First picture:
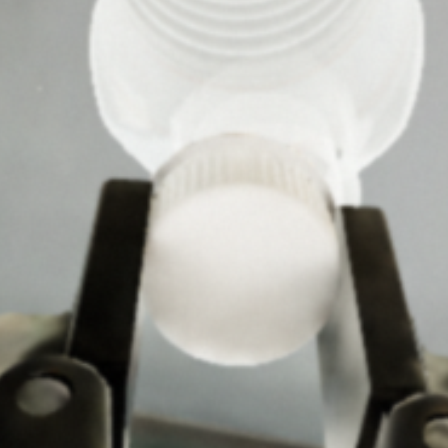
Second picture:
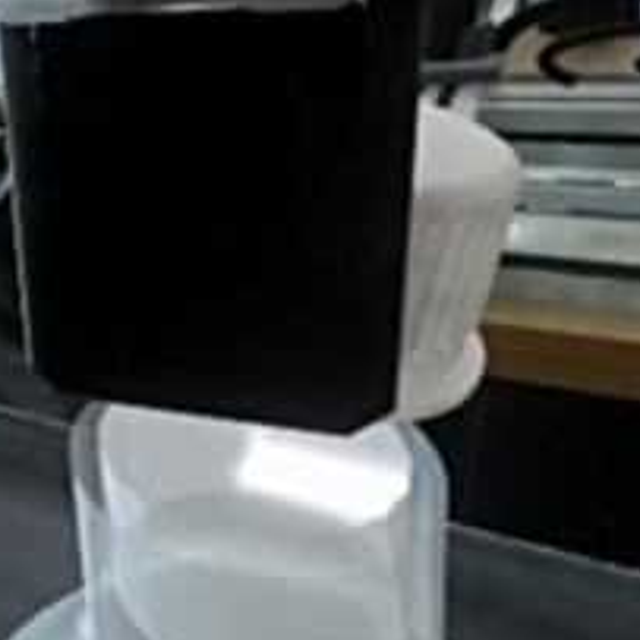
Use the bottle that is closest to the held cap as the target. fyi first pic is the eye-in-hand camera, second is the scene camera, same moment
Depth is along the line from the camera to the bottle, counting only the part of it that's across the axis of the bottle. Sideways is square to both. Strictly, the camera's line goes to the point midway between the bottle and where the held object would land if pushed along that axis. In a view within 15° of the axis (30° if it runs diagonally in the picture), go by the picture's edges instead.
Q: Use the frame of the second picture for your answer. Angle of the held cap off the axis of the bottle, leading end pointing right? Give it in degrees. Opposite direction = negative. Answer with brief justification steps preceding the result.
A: Leading end at (270, 316)
10 mm back along its center line: (295, 202)
If it were straight, that would be at (265, 199)
The difference has a component of 29.3 px right
At about 14.9 px/mm, that's 29.3 / 14.9 = 2.0 mm
Its tail end leans asin(2.0 / 10) = 12° that way, so its leading end points left
Answer: -12
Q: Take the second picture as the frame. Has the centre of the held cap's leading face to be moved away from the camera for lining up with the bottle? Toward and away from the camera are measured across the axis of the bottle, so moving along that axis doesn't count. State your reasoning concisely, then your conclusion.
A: The second picture: leading end at (270, 316), bottle at (244, 438)
The first picture: leading end at (236, 225), bottle at (266, 203)
Let g be the gap along the axis, d the offset away from the second picture's camera, and s the offset to the right in the second picture
s ≈ 2.3 mm
In the second picture it looks 9.4 mm out along the axis: 0.81 g + 0.58 d - 0.01 s = 9.4
In the first picture it looks -4.2 mm across the axis (right is positive): -1.0 d + 0.08 s = -4.2
Solving: g = 8.5 mm, d = 4.4 mm
Answer: no
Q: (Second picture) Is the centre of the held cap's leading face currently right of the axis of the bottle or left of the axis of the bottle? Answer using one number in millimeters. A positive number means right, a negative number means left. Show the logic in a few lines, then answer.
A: Leading end at (270, 316), bottle at (244, 438)
Gap along the axis ≈ 8.4 mm
Pushed straight on, it lands at (274, 407)
Its miss has a component of 31.7 px right
Scale that way ≈ 13.94 px/mm
Offset = 31.7 / 13.94 = 2.3 mm
Answer: +2.3
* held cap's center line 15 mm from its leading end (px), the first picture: (239, 276)
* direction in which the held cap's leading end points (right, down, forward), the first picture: [0.02, -0.38, 0.93]
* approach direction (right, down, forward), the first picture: [0.03, -0.55, 0.83]
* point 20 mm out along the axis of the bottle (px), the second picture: (232, 203)
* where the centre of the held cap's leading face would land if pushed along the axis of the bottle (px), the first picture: (235, 190)
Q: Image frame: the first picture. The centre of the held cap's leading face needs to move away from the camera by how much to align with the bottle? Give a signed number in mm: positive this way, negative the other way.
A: +2.5
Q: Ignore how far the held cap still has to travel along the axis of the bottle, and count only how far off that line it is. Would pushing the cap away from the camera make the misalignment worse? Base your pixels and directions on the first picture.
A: No
